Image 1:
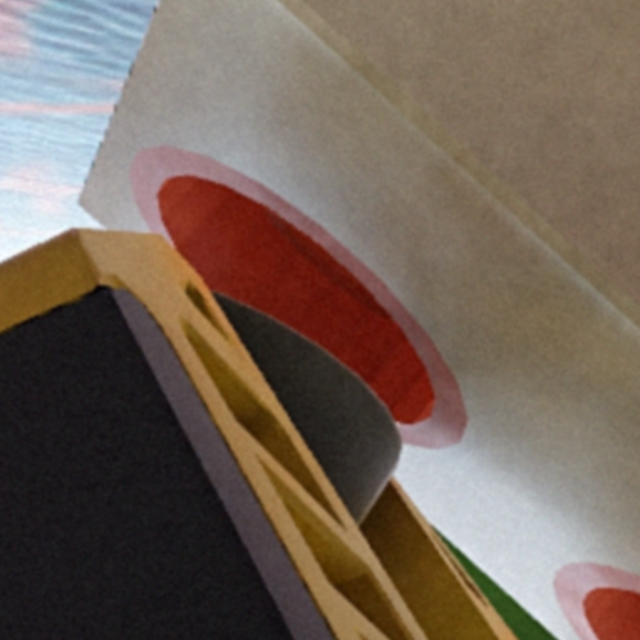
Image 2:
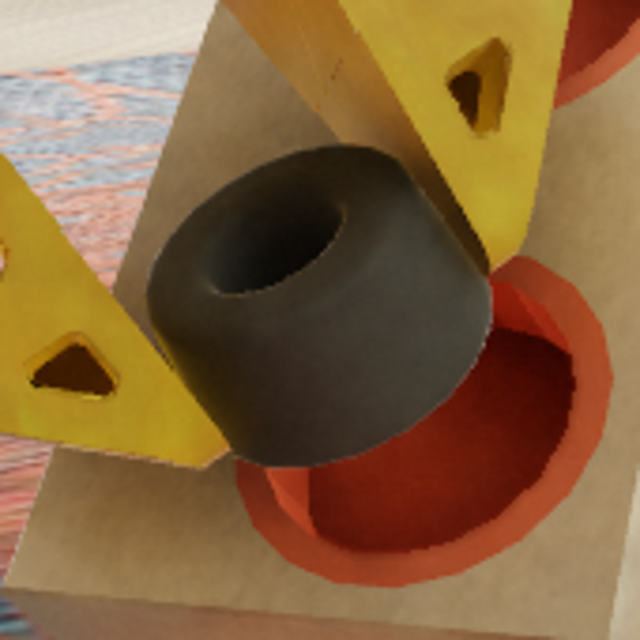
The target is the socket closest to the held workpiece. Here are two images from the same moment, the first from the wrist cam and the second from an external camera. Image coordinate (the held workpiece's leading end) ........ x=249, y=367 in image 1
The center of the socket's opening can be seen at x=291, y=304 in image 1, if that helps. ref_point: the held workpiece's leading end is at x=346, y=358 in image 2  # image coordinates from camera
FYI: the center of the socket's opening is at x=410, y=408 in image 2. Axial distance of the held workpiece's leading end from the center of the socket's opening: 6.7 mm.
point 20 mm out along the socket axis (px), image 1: x=118, y=499
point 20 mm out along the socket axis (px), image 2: x=301, y=271
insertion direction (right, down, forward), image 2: [0.58, 0.57, 0.58]
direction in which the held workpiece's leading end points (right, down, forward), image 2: [0.54, 0.72, 0.43]
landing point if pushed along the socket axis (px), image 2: x=381, y=401
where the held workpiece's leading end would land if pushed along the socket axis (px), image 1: x=306, y=301
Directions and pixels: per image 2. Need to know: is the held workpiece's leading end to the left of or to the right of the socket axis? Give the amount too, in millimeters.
1.6 mm left
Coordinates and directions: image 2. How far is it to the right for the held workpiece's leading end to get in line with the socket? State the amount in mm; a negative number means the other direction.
1.6
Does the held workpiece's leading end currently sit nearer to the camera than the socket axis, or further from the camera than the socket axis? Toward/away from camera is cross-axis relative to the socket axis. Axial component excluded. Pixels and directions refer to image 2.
further
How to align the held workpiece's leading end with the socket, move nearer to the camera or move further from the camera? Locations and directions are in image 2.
nearer
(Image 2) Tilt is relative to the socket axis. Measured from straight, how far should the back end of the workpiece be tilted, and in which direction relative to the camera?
11°, toward the camera
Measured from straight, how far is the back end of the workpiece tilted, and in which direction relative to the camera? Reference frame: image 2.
11°, away from the camera
